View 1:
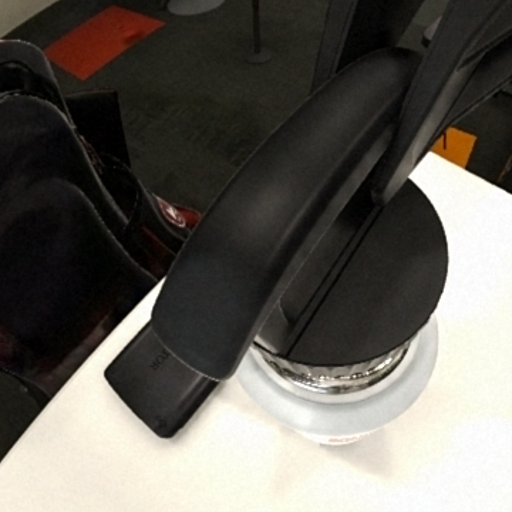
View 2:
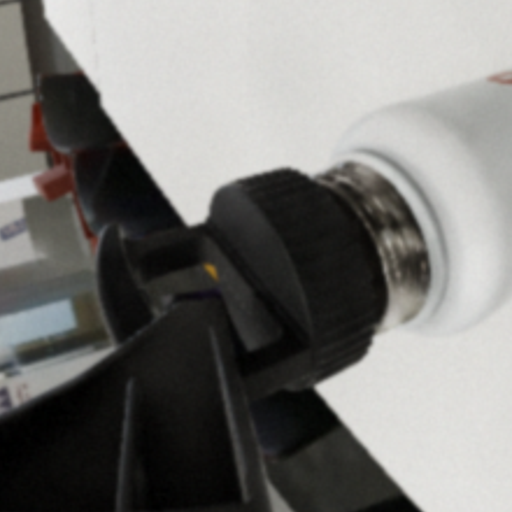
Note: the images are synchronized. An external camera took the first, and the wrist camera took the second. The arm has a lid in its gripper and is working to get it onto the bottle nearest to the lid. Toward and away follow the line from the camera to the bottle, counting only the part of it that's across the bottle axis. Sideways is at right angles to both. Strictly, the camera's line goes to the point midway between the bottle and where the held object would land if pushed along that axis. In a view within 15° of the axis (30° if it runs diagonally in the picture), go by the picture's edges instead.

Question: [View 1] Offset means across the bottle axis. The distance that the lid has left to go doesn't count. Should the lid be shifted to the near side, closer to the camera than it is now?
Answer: Yes
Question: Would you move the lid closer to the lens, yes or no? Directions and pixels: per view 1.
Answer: Yes
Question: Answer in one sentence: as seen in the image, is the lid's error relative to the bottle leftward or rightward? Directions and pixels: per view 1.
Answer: Its error is leftward.
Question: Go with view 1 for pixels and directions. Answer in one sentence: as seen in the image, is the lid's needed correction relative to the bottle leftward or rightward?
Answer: Its needed correction is rightward.
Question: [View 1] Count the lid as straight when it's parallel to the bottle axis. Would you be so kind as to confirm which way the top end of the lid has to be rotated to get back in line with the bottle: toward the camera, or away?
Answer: Away
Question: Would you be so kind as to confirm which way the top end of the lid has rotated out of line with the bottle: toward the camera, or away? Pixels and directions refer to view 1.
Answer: Toward
